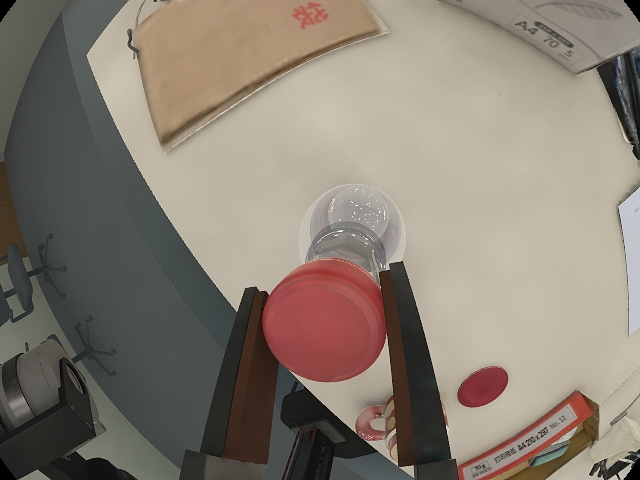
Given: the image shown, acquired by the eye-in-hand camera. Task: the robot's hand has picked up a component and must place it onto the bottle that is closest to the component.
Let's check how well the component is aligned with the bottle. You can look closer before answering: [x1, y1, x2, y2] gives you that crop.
[210, 210, 380, 380]
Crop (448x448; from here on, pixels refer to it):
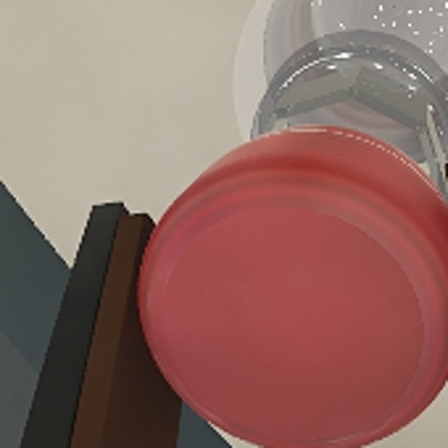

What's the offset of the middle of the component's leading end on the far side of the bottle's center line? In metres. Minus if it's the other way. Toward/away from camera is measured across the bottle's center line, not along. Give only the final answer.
+0.0041

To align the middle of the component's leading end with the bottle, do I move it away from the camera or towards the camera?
Towards

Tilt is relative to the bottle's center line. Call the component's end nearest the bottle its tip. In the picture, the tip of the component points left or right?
right

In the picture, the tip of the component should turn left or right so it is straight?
left

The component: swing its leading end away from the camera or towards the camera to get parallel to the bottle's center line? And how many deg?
Towards, 5°

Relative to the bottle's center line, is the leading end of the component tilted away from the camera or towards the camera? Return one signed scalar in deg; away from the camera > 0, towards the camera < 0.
+5
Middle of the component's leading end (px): (320, 260)
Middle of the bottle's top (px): (344, 190)
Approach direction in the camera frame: [0.18, -0.21, 0.96]
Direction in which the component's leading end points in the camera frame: [0.19, -0.12, 0.97]
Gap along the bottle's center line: 0.0125 m
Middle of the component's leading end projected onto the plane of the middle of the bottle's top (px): (333, 217)
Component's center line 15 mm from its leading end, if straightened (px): (298, 330)
